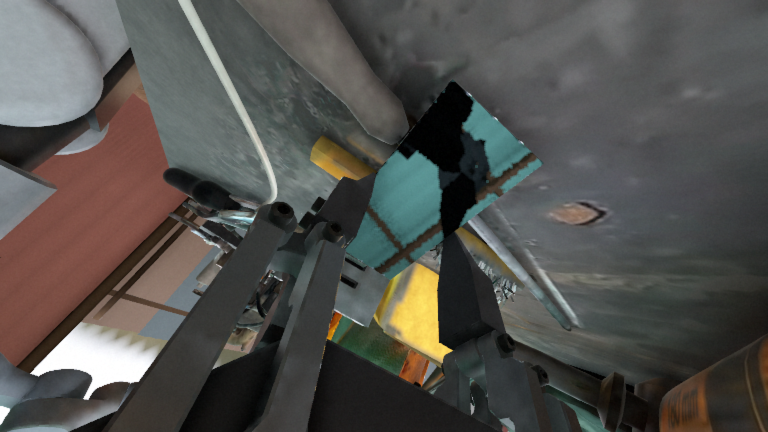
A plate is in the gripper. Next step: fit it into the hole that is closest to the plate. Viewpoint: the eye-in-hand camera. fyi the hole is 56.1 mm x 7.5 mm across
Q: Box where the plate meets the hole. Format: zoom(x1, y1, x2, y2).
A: zoom(200, 0, 600, 400)
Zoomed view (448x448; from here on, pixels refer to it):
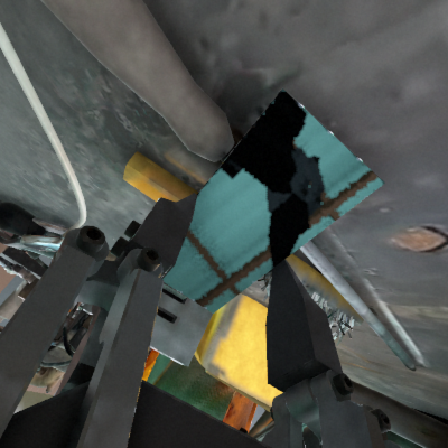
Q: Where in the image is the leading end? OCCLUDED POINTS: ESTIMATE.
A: [178, 289]
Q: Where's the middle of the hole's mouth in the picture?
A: [149, 305]
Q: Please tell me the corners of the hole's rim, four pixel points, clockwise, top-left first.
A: [125, 286], [177, 316], [173, 323], [121, 293]
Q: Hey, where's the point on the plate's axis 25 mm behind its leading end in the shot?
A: [202, 265]
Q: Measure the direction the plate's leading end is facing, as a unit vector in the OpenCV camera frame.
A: [-0.57, 0.59, 0.57]
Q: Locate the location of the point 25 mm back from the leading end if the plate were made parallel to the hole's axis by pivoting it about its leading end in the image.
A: [189, 281]
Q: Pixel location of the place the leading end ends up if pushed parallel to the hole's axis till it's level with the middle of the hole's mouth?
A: [151, 308]
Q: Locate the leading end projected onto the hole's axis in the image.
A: [175, 285]
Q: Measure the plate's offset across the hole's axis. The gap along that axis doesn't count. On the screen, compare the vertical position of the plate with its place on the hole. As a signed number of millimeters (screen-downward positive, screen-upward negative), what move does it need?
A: -2.4 mm
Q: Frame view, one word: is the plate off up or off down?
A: down
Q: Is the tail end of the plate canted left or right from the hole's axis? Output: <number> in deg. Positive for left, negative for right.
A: -18
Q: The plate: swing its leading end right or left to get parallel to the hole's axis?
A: Right
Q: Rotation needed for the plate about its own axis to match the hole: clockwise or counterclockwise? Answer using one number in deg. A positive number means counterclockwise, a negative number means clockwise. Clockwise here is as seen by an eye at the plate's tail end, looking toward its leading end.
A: -1
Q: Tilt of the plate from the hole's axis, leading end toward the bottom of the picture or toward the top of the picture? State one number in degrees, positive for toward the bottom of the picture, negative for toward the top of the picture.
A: +22
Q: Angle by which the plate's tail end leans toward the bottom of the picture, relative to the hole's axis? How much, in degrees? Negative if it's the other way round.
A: -22
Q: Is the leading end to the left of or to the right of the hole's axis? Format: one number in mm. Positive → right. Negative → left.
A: +1.6
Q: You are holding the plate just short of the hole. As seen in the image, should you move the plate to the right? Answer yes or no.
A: No
